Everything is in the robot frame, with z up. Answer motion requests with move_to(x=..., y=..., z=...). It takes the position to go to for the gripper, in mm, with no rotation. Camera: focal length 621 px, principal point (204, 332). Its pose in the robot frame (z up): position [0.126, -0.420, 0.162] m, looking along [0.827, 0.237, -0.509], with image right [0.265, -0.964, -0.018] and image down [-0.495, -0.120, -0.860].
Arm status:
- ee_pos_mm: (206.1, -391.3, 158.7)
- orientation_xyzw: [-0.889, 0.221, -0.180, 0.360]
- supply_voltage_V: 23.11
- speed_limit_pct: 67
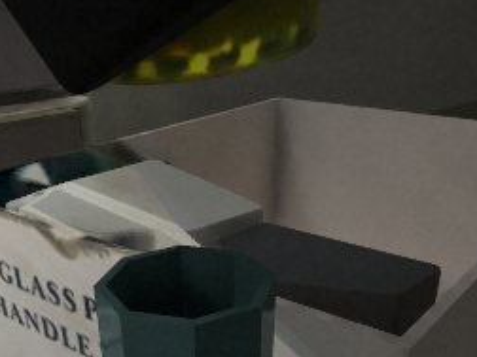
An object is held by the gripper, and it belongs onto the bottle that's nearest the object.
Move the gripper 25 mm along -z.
move_to(x=206.1, y=-391.3, z=133.7)
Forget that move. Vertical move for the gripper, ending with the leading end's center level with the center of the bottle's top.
move_to(x=206.1, y=-391.3, z=132.4)
